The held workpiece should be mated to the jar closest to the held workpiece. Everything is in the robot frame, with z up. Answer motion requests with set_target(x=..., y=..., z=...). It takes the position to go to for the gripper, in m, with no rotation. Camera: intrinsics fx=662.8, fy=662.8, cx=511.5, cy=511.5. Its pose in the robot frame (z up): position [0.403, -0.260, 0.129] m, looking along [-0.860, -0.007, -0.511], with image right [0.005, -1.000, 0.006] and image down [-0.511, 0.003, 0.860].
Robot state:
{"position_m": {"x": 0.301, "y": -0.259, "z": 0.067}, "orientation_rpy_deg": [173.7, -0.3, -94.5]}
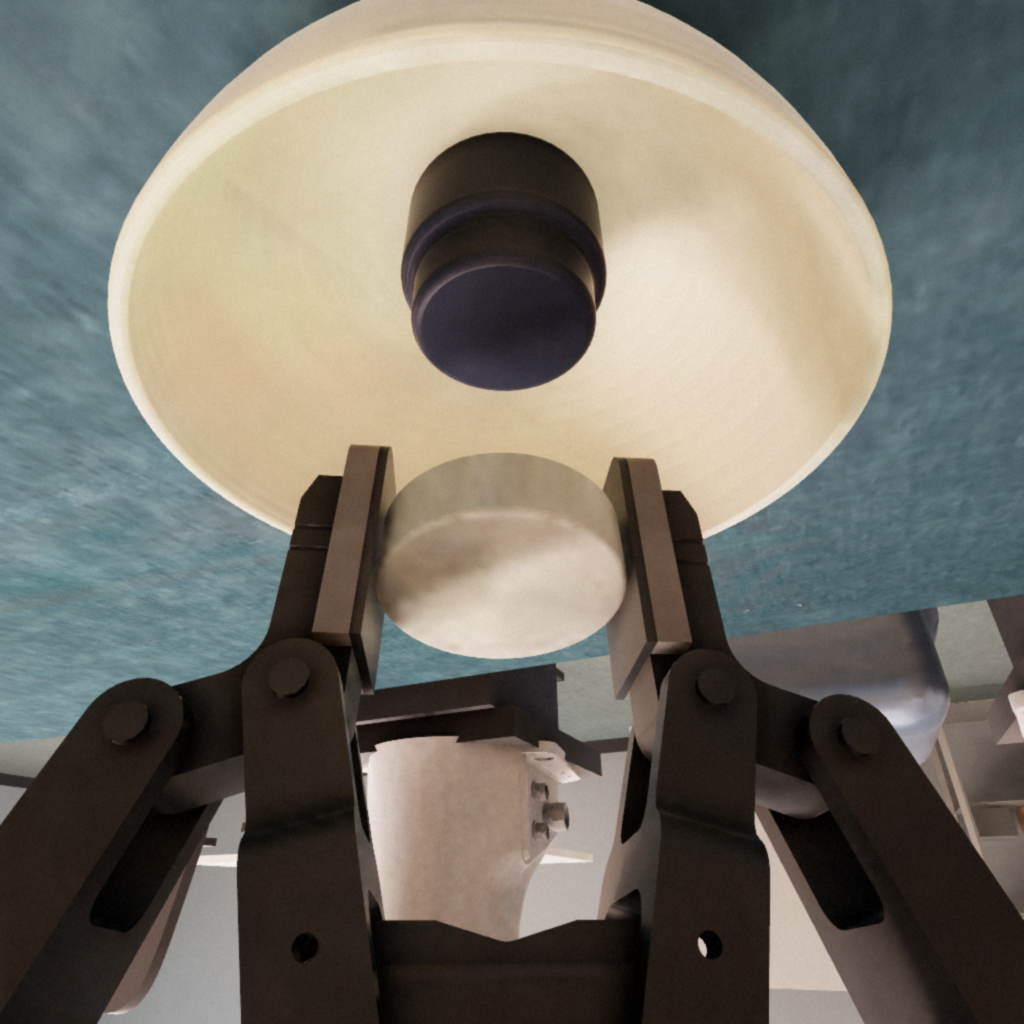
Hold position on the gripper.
set_target(x=0.301, y=-0.259, z=0.067)
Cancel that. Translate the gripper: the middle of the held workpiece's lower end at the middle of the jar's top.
set_target(x=0.312, y=-0.260, z=0.030)
